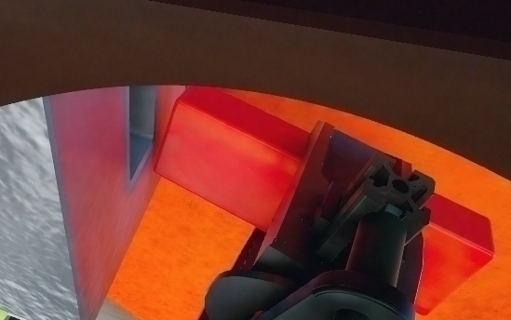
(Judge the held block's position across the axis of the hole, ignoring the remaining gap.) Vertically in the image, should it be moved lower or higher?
Higher

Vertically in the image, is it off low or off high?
Low

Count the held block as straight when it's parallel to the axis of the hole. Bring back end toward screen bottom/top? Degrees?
Toward screen top, 12°

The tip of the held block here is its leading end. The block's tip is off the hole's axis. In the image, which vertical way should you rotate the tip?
Down

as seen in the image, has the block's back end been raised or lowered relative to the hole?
it's been lowered.

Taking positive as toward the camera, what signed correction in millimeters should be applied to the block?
+22.4 mm

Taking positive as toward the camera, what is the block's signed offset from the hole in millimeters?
-22.4 mm

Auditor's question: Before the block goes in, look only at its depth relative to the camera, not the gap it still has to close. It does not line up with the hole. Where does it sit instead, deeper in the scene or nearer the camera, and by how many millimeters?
Deeper in the scene, 22.4 mm
